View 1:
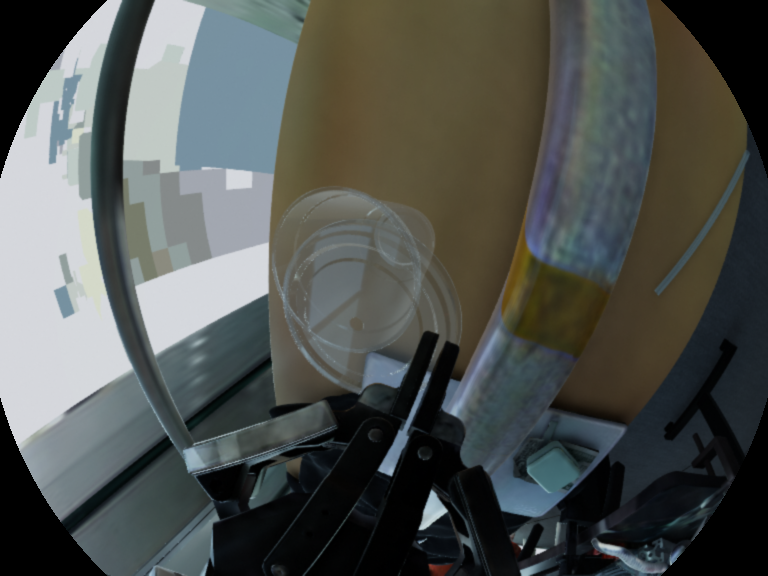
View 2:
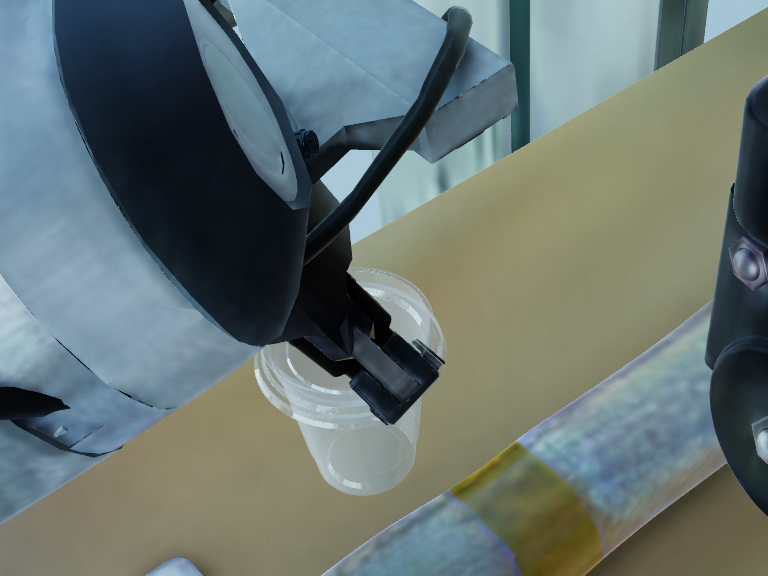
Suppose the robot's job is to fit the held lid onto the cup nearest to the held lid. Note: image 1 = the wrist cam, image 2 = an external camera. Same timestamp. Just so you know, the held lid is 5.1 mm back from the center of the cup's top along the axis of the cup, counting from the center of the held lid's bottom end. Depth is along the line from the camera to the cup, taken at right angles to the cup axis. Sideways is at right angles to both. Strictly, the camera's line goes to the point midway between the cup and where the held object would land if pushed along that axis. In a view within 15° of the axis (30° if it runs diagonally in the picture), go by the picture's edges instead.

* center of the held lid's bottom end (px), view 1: (363, 317)
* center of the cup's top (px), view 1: (334, 276)
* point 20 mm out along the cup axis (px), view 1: (310, 289)
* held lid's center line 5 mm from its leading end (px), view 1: (359, 321)
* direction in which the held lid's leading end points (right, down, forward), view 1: [0.36, -0.33, 0.87]
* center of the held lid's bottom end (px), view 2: (350, 354)
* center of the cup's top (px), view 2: (346, 325)
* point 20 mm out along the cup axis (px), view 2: (341, 297)
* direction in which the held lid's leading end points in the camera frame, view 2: [0.06, 0.72, 0.69]
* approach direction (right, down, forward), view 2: [0.09, 0.72, 0.68]
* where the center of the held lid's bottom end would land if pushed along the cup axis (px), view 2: (351, 361)
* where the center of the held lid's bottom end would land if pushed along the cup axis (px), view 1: (368, 313)

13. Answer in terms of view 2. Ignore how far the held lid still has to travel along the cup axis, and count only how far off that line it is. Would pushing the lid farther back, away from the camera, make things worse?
No

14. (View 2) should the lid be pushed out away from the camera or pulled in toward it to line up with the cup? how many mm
pushed out away from the camera, 26 mm

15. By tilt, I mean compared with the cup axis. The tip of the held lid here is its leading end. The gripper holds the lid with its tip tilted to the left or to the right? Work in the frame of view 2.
The tip is tilted to the left.

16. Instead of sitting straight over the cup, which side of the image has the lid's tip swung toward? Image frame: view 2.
Left

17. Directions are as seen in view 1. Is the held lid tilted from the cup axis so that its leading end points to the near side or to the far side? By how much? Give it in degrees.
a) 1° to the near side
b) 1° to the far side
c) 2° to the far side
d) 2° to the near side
c

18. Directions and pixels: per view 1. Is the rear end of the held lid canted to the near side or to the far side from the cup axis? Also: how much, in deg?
2° to the near side
